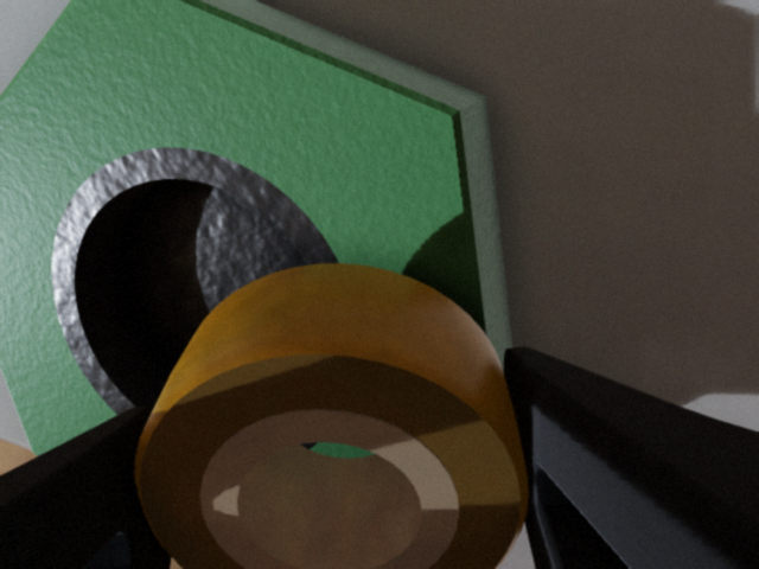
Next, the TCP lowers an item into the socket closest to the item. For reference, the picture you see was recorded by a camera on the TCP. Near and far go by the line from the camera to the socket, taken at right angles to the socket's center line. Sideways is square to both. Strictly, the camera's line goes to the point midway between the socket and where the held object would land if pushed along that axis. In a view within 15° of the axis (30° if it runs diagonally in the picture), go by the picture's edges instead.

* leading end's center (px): (344, 402)
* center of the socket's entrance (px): (195, 322)
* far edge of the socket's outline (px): (127, 398)
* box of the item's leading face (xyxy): [184, 258, 505, 515]
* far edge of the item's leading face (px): (250, 487)
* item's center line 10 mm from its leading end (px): (336, 455)
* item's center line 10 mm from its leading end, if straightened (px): (315, 444)
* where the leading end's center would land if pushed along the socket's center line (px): (364, 372)
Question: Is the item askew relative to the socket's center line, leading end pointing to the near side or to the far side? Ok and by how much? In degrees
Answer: 4° to the far side
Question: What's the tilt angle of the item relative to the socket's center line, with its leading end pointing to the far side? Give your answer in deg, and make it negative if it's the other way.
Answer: 4
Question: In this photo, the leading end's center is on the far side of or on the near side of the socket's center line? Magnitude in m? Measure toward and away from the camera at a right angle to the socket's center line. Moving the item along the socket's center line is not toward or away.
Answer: 0.0156 m to the near side
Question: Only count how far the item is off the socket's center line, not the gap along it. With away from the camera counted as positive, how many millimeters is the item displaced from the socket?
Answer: -15.6 mm
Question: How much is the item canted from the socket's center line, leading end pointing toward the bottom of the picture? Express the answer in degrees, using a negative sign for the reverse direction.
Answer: -16
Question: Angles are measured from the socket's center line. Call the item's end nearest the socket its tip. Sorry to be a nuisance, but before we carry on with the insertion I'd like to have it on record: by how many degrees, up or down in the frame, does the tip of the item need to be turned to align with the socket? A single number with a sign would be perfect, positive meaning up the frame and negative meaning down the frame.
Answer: -16°
